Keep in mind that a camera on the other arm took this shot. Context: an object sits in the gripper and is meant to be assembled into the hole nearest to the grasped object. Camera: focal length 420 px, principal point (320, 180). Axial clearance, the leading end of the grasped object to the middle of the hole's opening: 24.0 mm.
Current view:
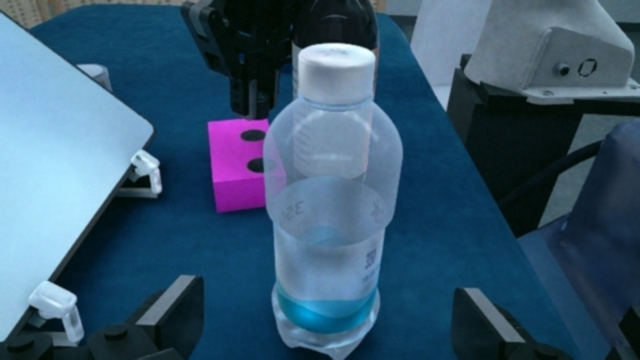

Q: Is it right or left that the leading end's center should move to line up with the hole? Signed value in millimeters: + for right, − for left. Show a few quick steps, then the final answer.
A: Leading end at (256, 114), hole at (253, 135)
Gap along the axis ≈ 24.0 mm
Pushed straight in, it lands at (257, 138)
Its miss has a component of 4.3 px right
Scale that way ≈ 1.09 px/mm
Offset = 4.3 / 1.09 = 3.9 mm
=> -3.9
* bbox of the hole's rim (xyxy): [240, 129, 265, 141]
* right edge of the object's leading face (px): (268, 114)
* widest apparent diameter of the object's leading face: 25 px
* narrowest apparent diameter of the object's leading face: 12 px
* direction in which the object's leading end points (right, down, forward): [-0.09, 0.81, 0.58]
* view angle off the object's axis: 63 degrees
